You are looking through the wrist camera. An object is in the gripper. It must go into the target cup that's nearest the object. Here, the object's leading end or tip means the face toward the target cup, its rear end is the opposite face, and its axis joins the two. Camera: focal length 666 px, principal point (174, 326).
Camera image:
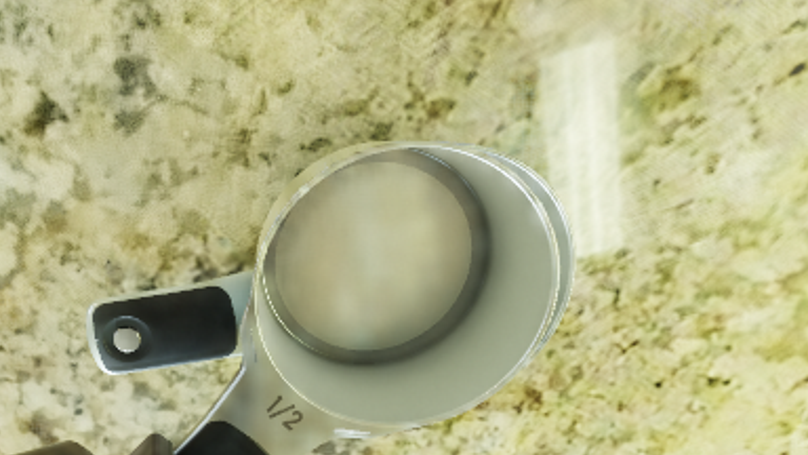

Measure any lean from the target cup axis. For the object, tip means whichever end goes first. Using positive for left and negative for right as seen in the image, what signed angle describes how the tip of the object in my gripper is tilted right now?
-2.3°
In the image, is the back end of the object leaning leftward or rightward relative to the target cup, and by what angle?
Leftward, 2.3°
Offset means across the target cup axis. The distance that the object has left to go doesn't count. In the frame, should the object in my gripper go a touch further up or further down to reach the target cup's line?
down
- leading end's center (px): (371, 260)
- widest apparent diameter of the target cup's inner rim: 289 px
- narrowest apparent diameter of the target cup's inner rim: 247 px
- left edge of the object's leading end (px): (256, 258)
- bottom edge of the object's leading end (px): (360, 365)
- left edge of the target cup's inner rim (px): (291, 288)
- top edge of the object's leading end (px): (384, 141)
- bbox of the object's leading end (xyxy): [256, 141, 489, 365]
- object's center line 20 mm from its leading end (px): (388, 279)
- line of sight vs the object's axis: 19.4°
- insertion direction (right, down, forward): [0.02, -0.38, 0.92]
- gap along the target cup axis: 8.0 mm
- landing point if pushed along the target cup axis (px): (364, 252)
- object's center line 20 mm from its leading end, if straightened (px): (391, 282)
